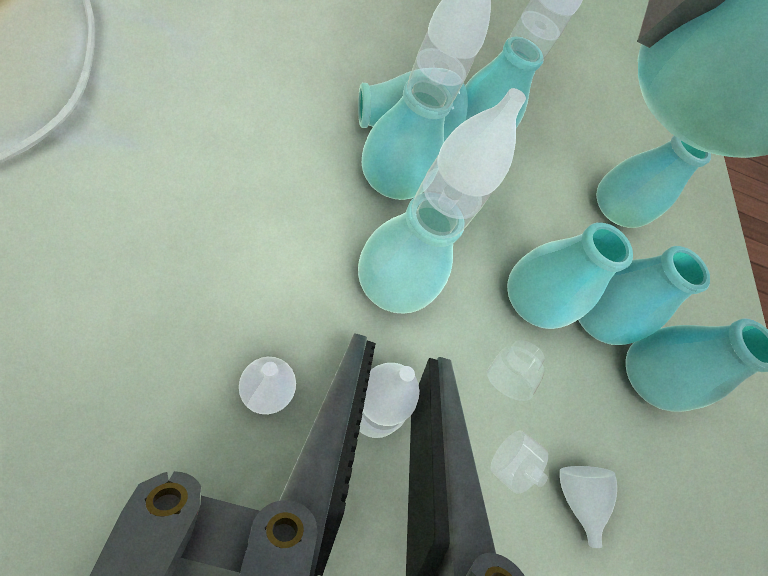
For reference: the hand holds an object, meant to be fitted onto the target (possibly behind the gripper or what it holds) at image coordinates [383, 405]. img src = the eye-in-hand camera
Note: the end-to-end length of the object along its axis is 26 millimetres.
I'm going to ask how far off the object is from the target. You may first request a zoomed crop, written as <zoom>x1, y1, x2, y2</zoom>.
<zoom>320, 340, 450, 470</zoom>
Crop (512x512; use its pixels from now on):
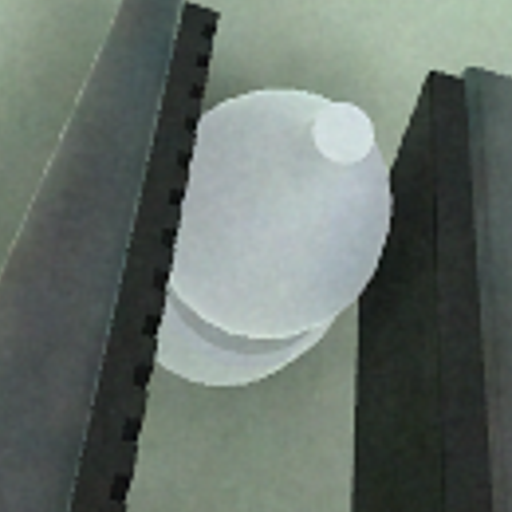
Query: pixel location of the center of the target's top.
(249, 257)
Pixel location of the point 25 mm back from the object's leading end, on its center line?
(340, 136)
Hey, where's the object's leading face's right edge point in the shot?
(371, 227)
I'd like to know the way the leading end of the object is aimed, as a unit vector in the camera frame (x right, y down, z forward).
[-0.23, 0.47, 0.85]
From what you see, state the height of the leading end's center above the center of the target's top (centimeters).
1.1 cm
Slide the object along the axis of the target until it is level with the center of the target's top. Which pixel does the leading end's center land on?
(229, 245)
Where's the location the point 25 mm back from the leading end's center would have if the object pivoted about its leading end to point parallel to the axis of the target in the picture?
(355, 153)
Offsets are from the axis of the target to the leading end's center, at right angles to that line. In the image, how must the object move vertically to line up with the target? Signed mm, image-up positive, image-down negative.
-1 mm
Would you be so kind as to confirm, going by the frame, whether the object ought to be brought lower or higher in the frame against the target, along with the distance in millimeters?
Lower, 1 mm
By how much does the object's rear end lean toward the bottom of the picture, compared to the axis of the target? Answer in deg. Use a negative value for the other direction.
-3
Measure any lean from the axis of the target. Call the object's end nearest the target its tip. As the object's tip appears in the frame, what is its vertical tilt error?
Tip tilted down
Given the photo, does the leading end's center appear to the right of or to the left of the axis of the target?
left
